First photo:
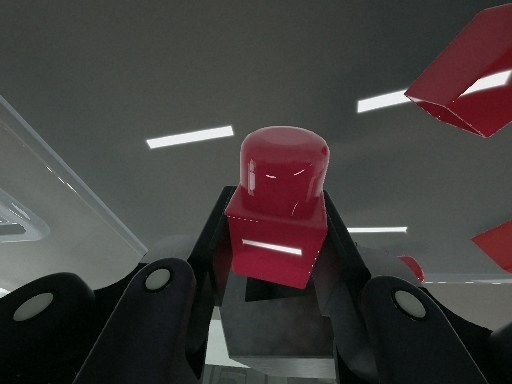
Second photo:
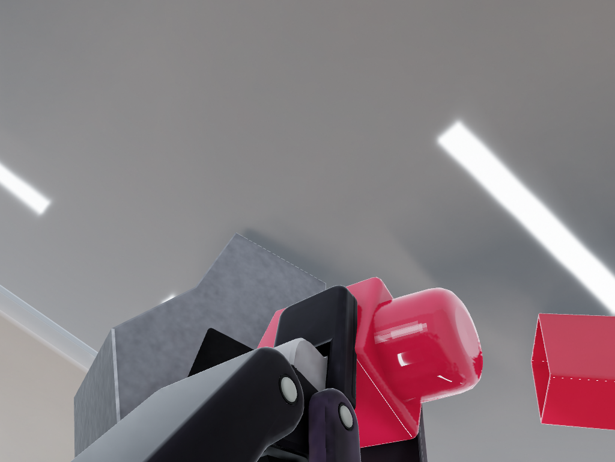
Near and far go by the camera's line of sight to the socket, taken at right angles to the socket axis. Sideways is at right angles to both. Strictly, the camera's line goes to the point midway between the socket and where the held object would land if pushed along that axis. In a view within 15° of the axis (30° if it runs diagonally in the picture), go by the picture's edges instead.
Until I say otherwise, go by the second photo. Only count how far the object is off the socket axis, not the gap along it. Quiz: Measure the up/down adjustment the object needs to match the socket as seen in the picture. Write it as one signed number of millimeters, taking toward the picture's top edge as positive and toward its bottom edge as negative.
+9 mm
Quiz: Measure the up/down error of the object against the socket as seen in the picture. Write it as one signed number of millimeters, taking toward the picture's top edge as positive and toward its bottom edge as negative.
-9 mm
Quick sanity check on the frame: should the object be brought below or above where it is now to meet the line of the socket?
Above
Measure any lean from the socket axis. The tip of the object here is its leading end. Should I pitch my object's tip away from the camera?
Yes.
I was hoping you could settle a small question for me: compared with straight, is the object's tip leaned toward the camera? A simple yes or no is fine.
Yes
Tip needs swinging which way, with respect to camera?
Away from the camera.
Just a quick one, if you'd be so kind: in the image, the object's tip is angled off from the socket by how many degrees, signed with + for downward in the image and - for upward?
-22°
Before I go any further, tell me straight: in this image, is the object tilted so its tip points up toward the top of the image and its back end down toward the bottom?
Yes
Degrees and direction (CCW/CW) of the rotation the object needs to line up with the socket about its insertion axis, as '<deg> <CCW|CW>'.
9 CCW
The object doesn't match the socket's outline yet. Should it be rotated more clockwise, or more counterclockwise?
It should be rotated more counterclockwise.
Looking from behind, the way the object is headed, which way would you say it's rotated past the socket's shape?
Clockwise.
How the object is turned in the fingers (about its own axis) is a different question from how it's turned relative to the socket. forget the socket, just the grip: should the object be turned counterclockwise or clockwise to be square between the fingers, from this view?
counterclockwise
